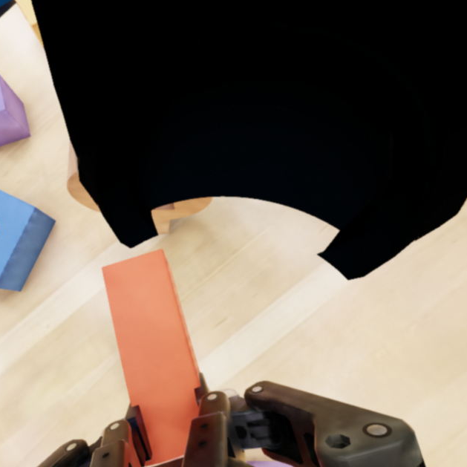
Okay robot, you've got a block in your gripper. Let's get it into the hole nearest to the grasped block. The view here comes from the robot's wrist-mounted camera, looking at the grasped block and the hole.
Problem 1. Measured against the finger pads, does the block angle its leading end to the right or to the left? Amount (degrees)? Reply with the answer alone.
right, 2.6°

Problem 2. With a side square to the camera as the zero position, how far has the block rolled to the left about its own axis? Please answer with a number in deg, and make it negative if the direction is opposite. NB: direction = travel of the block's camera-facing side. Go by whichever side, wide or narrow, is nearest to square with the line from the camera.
8.1

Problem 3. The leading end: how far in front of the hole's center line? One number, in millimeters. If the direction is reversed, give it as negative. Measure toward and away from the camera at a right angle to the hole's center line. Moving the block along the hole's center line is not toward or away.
-2

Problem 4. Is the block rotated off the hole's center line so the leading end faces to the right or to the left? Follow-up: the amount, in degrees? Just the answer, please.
left, 16.0°

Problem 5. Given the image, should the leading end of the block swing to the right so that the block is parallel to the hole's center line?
yes

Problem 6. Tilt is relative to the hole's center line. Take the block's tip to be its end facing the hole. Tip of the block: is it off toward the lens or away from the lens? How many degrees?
Away from the lens, 13.8°

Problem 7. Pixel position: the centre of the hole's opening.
(140, 198)

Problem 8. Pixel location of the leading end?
(138, 267)

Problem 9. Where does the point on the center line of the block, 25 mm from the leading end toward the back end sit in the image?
(148, 305)

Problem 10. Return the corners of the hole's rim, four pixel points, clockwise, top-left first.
(99, 185), (169, 184), (174, 209), (118, 209)

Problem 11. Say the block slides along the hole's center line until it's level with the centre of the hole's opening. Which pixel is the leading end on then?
(142, 200)
